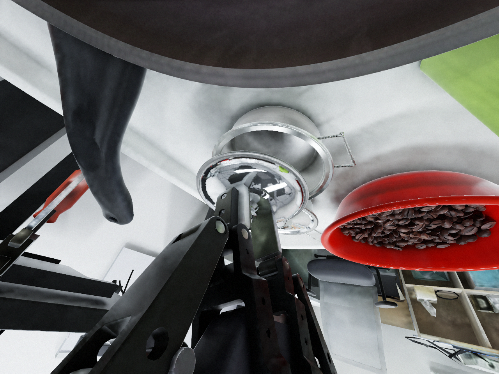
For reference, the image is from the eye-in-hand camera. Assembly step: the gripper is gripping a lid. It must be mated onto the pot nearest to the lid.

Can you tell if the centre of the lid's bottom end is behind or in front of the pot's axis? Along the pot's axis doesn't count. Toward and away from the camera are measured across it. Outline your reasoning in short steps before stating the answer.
Leading end at (250, 195), pot at (268, 175)
Gap along the axis ≈ 16.9 mm
Pushed straight on, it lands at (254, 179)
Its miss has a component of 7.5 px away from the viewer
Scale that way ≈ 0.69 px/mm
Offset = 7.5 / 0.69 = 10.9 mm
So: Behind

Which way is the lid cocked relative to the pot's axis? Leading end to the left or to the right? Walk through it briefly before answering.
Leading end at (250, 195)
10 mm back along its center line: (248, 204)
If it were straight, that would be at (248, 205)
The difference has a component of 0.6 px to the right
At about 1.2 px/mm, that's 0.6 / 1.2 = 0.5 mm
Its tail end leans asin(0.5 / 10) = 3° that way, so its leading end points to the left
So: Left

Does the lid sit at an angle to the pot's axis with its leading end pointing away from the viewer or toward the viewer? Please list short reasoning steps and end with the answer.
If it were straight, the lid would be seen about 58° from end-on
It's seen about 53° from end-on
Its tail end leans 58 - 53 = 5° toward the viewer, so its leading end points away from the viewer
So: Away

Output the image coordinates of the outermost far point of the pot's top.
(260, 203)

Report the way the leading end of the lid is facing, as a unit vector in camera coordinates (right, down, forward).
[0.15, -0.75, 0.64]

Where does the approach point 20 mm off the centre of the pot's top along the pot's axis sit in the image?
(264, 194)

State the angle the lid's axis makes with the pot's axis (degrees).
6
